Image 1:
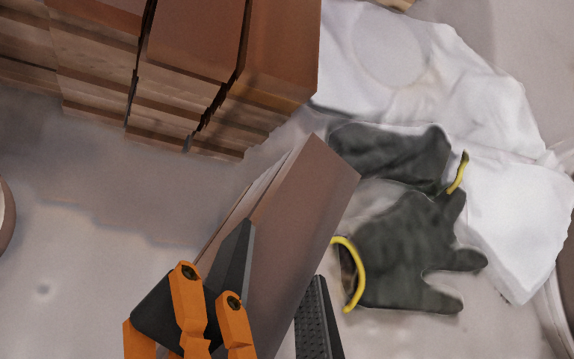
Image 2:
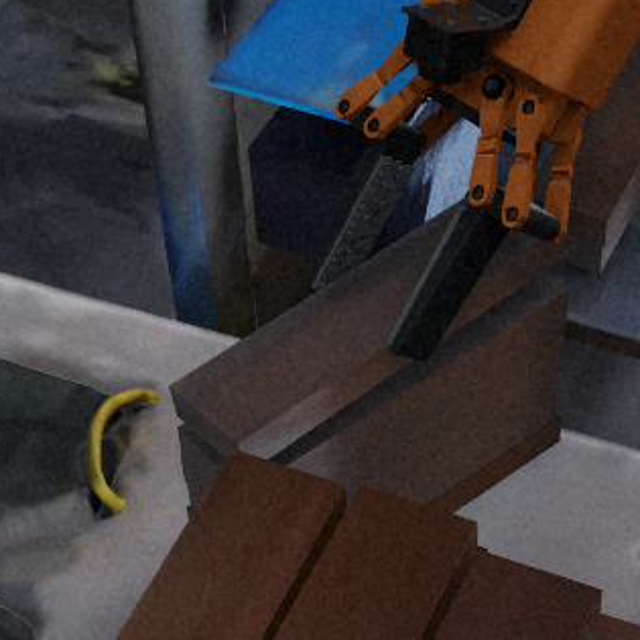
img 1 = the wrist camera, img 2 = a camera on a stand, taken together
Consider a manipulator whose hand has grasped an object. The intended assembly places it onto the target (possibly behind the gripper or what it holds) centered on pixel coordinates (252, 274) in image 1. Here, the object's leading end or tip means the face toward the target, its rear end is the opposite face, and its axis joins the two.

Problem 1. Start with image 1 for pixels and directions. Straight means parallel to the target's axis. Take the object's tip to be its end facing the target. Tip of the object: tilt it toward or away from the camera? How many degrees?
Away, 5.2°
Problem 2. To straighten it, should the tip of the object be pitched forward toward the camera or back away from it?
The tip should be pitched back away from the camera.
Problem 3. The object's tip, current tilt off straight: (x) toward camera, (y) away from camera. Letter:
x
